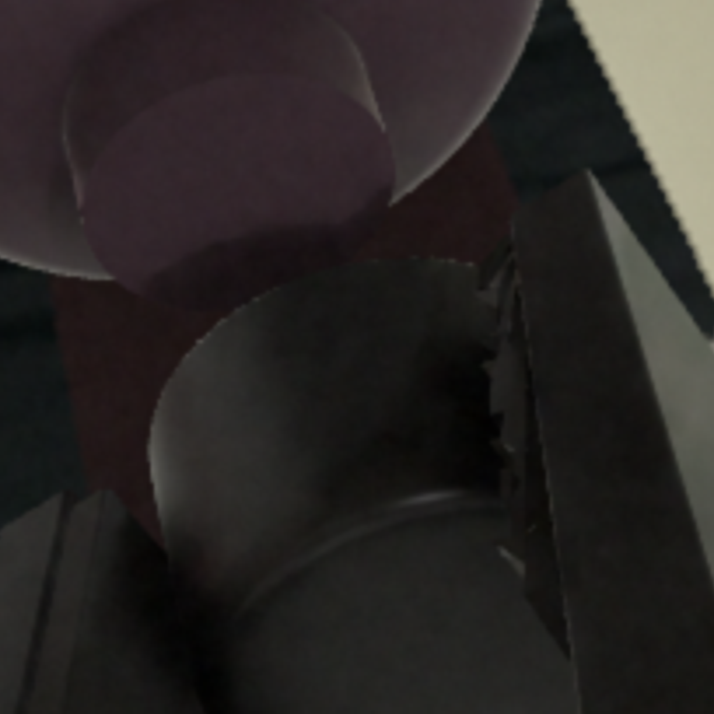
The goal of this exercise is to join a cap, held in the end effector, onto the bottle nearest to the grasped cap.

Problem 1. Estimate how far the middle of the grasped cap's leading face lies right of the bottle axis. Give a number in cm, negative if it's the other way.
0.5

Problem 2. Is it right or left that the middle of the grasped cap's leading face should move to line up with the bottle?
left

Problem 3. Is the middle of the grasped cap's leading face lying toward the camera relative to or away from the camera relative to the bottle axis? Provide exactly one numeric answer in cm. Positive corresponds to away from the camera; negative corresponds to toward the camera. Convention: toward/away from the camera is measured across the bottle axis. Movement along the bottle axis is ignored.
0.5

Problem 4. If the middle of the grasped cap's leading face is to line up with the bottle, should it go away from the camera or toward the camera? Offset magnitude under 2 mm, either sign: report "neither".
toward

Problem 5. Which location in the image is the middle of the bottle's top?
(240, 198)

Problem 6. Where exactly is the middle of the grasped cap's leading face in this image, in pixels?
(368, 421)

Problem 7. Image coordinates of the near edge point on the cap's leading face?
(325, 265)

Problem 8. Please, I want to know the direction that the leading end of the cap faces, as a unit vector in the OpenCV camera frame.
[-0.22, -0.68, 0.70]

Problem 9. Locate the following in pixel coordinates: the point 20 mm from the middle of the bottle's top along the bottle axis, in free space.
(288, 372)

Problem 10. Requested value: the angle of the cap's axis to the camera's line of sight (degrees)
47°

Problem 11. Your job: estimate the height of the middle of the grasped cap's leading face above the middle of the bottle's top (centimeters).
2.3 cm

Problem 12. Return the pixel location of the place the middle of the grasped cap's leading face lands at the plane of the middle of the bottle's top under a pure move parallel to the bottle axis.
(308, 221)

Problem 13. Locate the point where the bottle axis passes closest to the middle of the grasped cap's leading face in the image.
(296, 401)

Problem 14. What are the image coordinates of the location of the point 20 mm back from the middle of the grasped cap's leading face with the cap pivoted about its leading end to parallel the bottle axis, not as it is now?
(430, 625)

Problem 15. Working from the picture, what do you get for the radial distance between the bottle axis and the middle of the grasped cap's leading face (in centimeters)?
0.7 cm
